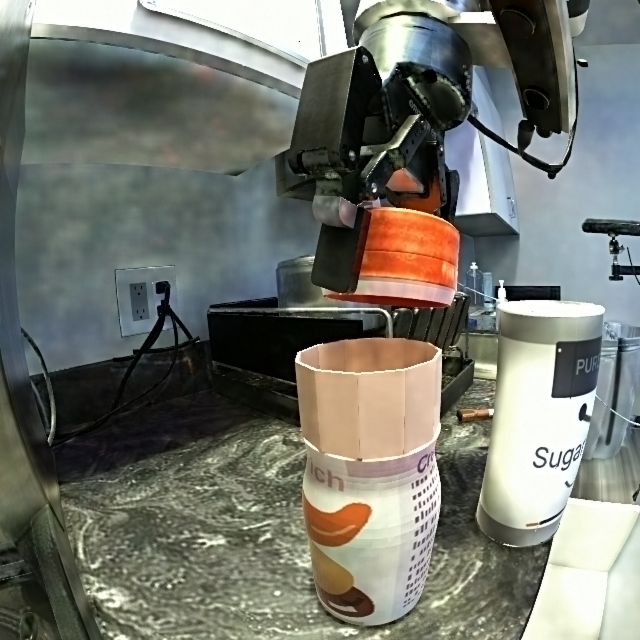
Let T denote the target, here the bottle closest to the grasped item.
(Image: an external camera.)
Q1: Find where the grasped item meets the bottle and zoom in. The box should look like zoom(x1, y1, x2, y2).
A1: zoom(170, 180, 490, 500)
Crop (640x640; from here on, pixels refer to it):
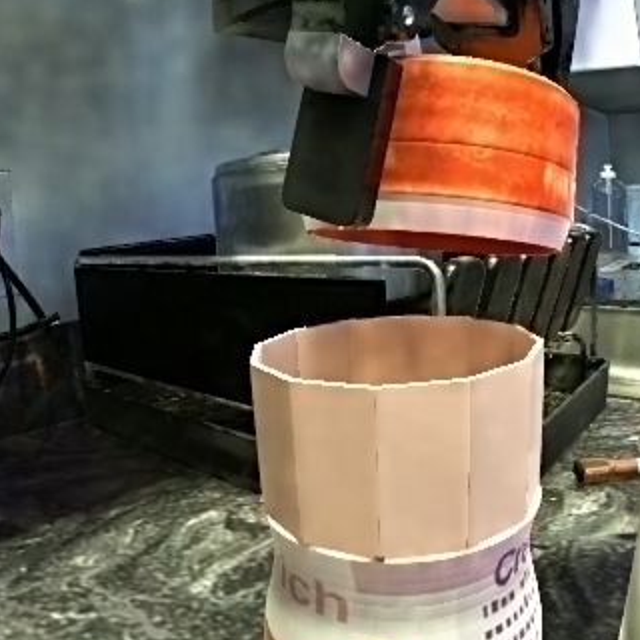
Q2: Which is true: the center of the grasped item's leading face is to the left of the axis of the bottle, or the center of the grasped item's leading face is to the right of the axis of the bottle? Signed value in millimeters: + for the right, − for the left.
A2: 9.7
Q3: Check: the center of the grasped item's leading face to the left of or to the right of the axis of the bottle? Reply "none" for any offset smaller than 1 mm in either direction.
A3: right
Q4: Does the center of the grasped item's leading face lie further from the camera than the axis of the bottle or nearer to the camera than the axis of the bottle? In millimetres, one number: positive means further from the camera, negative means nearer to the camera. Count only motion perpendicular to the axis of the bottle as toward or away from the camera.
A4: 28.1
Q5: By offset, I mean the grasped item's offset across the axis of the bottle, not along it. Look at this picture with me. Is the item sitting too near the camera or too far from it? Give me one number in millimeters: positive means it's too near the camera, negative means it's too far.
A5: -28.1 mm
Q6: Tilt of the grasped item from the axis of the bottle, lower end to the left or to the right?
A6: left
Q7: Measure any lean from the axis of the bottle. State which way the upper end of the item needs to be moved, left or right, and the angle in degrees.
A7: Left, 7 degrees
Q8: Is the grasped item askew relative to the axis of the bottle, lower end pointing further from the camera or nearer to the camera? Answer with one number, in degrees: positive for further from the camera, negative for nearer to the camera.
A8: -8
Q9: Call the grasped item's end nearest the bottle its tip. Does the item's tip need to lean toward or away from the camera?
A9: It needs to lean away from the camera.
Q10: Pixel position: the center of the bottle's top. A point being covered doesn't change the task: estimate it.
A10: (396, 343)
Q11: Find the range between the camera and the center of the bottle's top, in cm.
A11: 14.1 cm
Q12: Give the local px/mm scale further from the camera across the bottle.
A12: 1.1
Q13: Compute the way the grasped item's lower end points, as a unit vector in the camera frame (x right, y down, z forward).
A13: [-0.08, 1.00, 0.01]
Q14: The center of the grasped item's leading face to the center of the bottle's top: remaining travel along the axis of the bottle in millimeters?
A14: 19.5 mm
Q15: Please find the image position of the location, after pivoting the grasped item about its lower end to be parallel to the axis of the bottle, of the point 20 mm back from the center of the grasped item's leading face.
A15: (428, 165)
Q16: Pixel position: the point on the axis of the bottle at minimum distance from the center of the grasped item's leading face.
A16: (392, 255)
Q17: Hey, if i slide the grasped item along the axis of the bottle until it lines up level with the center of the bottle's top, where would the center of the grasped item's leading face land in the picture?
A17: (436, 317)
